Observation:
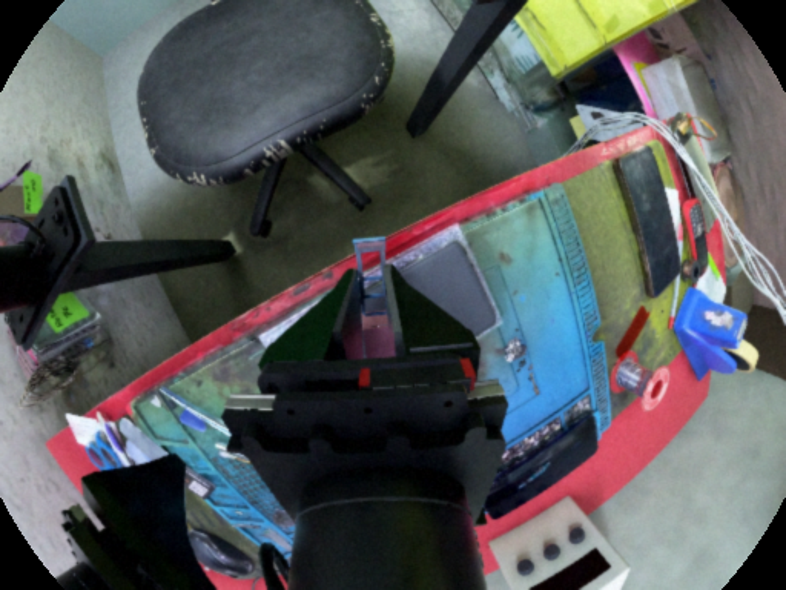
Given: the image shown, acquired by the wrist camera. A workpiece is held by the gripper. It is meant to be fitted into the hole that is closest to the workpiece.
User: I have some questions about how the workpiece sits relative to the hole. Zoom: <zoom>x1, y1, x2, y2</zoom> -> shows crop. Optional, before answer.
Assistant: <zoom>310, 210, 480, 380</zoom>
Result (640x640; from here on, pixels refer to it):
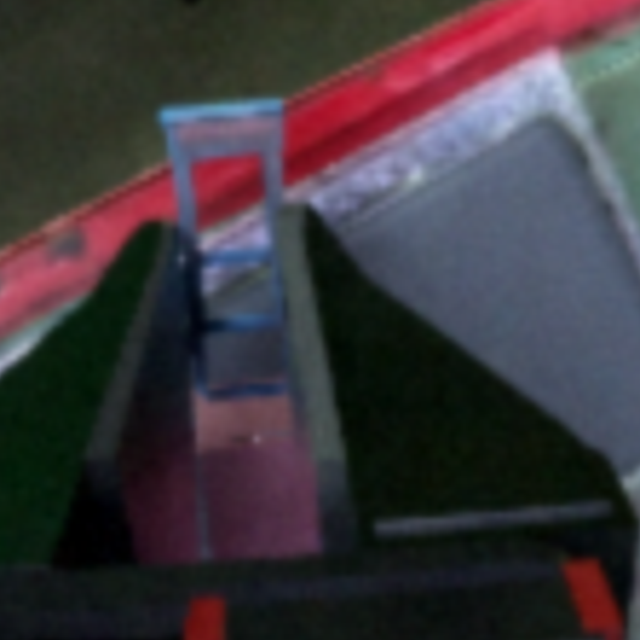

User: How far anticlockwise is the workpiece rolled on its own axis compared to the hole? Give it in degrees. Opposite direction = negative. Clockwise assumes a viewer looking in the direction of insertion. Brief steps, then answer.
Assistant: Across its leading end, its midline runs from (199,400) to (296,393)
Matched to the hole, that would run from (199,402) to (296,391)
So it's rolled about 6° clockwise
=> -6

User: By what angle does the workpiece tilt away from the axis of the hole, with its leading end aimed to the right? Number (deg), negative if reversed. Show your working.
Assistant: Leading end at (247,397)
30 mm back along its center line: (229,193)
If it were straight, that would be at (229,188)
The difference has a component of 0.1 px to the right
At about 7.2 px/mm, that's 0.1 / 7.2 = 0.0 mm
Its rear end leans asin(0.0 / 30) = 0° that way
=> 0

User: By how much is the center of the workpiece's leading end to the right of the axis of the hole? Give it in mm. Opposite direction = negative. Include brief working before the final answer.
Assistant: Leading end at (247,397), hole at (291,432)
Gap along the axis ≈ 6.8 mm
Pushed straight in, it lands at (252,442)
Its miss has a component of 40.5 px to the left
Scale that way ≈ 6.76 px/mm
Offset = 40.5 / 6.76 = 6.0 mm
=> -6.0

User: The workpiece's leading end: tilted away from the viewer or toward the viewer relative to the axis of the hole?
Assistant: Away

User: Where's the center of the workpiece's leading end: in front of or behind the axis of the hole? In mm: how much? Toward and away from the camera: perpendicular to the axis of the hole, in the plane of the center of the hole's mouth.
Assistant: Hard to tell from this view: somewhere between 10.0 mm in front and 3.0 mm behind. A closer look or another angle would help.
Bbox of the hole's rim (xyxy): [239, 425, 344, 440]
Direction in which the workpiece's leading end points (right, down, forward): [0.07, 0.94, 0.33]
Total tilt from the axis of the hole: 9°
